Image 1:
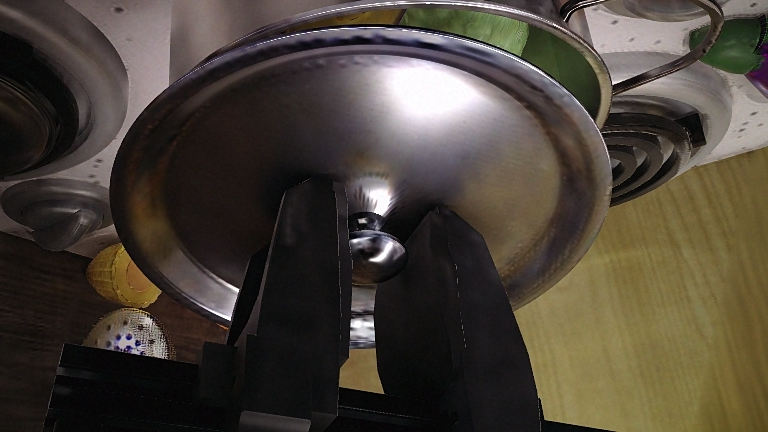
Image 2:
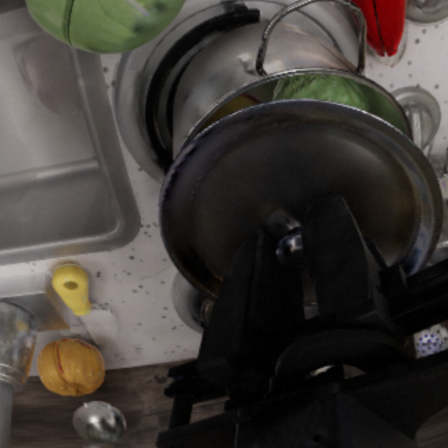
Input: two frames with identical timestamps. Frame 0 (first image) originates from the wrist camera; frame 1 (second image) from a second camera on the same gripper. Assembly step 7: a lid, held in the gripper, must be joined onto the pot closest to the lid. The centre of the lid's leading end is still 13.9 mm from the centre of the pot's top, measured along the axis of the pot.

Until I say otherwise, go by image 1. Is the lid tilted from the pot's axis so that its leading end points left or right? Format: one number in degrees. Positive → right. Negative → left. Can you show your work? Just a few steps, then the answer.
Leading end at (363, 206)
10 mm back along its center line: (365, 245)
If it were straight, that would be at (368, 252)
The difference has a component of 1.6 px left
At about 5.08 px/mm, that's 1.6 / 5.08 = 0.3 mm
Its tail end leans asin(0.3 / 10) = 2° that way, so its leading end points right
=> 2
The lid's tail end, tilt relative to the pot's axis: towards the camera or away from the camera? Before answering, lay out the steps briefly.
If it were straight, the lid would be seen about 67° from end-on
It's seen about 50° from end-on
Its tail end leans 67 - 50 = 17° towards the camera, so its leading end points away from the camera
=> Towards
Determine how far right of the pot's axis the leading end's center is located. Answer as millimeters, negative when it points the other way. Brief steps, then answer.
Leading end at (363, 206), pot at (388, 143)
Gap along the axis ≈ 13.9 mm
Pushed straight on, it lands at (358, 145)
Its miss has a component of 30.0 px left
Scale that way ≈ 4.74 px/mm
Offset = 30.0 / 4.74 = 6.3 mm
=> -6.3
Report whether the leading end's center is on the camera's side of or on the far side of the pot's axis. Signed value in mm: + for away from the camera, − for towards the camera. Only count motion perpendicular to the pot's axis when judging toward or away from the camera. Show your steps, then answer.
Image 1: leading end at (363, 206), pot at (388, 143)
Image 2: leading end at (300, 227), pot at (300, 188)
Let g be the gap along the axis, d the offset away from image 1's camera, and s the offset to the right in image 1
s ≈ -6.3 mm
In image 1 it looks 12.0 mm out along the axis: 0.89 g + 0.46 d + 0.01 s = 12.0
In image 2 it looks -5.1 mm across the axis (right is positive): 0.67 d + 0.74 s = -5.1
Solving: g = 13.9 mm, d = -0.7 mm
=> -0.7
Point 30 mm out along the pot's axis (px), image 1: (403, 278)
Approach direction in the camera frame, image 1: [-0.10, -0.92, 0.38]
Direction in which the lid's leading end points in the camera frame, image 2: [0.00, -0.57, 0.82]
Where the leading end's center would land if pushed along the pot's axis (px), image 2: (290, 201)
